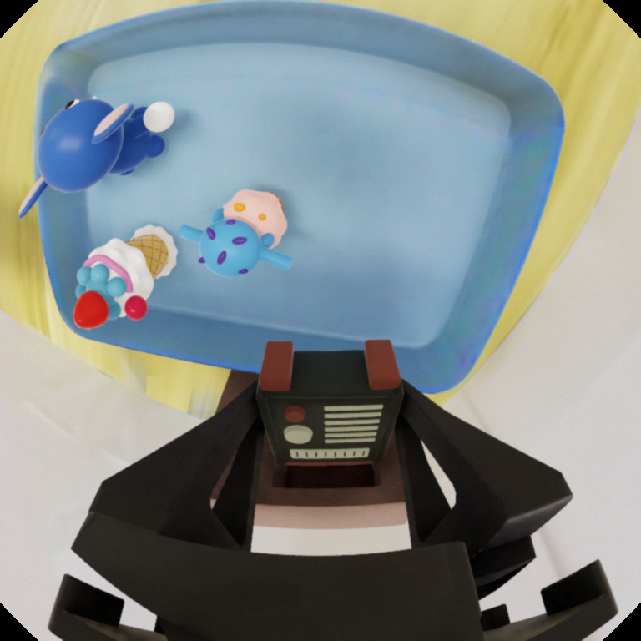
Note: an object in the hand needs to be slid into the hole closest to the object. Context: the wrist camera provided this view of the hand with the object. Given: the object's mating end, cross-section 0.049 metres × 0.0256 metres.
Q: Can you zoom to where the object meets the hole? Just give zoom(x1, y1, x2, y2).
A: zoom(210, 290, 480, 560)
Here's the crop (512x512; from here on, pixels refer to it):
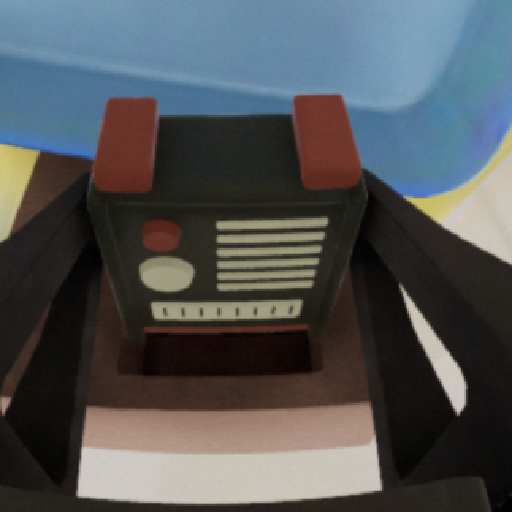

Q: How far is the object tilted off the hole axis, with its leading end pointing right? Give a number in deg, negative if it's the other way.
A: -3

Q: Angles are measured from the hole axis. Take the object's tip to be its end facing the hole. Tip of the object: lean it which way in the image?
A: Right

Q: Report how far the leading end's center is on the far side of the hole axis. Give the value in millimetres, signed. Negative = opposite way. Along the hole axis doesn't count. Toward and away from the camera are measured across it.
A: 5.5

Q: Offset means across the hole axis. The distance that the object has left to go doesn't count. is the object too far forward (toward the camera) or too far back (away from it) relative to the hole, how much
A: too far back, 5.5 mm

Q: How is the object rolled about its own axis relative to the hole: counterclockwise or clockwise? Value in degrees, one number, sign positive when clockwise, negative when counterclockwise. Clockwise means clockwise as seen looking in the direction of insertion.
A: -1

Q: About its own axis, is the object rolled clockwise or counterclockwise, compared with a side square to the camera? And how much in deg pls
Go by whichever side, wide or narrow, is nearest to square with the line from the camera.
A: counterclockwise, 1°

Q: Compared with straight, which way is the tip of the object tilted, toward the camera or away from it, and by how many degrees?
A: Away from the camera, 4°
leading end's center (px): (225, 303)
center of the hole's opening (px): (219, 328)
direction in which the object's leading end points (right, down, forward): [0.02, 0.80, 0.59]
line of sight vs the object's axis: 28°
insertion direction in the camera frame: [0.08, 0.84, 0.54]
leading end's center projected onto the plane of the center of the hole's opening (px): (226, 310)
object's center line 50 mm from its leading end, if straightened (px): (210, 169)
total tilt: 5°
